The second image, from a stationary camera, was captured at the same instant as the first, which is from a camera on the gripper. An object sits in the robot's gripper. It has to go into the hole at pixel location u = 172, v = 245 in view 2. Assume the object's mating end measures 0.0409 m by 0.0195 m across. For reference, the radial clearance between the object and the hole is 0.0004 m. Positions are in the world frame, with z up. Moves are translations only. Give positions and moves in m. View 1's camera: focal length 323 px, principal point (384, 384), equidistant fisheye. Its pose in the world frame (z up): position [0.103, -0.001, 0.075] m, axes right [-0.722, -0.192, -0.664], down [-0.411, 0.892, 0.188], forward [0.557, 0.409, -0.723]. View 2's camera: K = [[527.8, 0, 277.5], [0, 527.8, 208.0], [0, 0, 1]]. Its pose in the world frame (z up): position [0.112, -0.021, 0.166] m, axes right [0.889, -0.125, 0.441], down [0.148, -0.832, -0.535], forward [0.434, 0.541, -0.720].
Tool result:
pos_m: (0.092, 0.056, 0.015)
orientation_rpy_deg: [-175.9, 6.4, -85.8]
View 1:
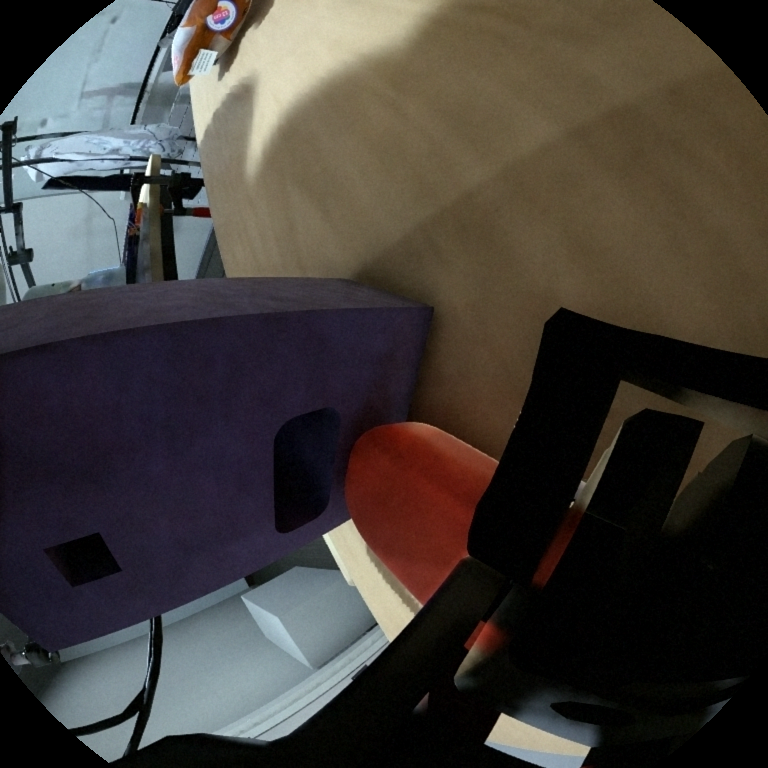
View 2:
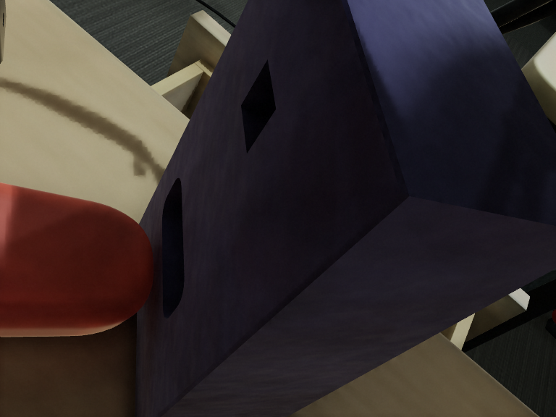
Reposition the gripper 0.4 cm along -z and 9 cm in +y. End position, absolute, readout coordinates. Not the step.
(0.092, 0.146, 0.011)
